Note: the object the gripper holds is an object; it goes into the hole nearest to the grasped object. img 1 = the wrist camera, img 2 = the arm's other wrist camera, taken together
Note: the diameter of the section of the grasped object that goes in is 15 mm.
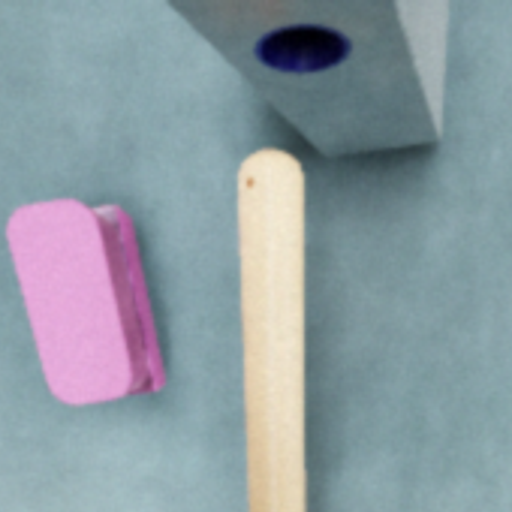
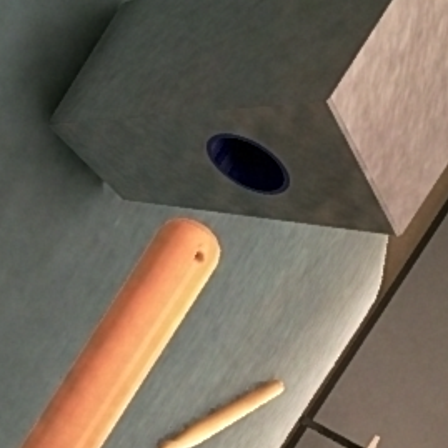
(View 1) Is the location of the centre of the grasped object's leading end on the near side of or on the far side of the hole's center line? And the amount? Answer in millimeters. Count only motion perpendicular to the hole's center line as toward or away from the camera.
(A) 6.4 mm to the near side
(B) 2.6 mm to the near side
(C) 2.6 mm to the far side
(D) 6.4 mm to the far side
B
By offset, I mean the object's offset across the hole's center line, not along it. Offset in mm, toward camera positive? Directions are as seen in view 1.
2.6 mm
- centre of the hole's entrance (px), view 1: (302, 50)
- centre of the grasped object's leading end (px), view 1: (270, 153)
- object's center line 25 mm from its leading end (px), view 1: (272, 270)
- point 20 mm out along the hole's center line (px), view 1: (303, 152)
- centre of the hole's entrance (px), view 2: (246, 165)
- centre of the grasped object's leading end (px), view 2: (199, 227)
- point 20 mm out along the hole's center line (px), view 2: (200, 238)
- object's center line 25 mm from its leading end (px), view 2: (138, 324)
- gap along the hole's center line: 20.6 mm
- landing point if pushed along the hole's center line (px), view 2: (250, 147)
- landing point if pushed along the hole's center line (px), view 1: (267, 45)
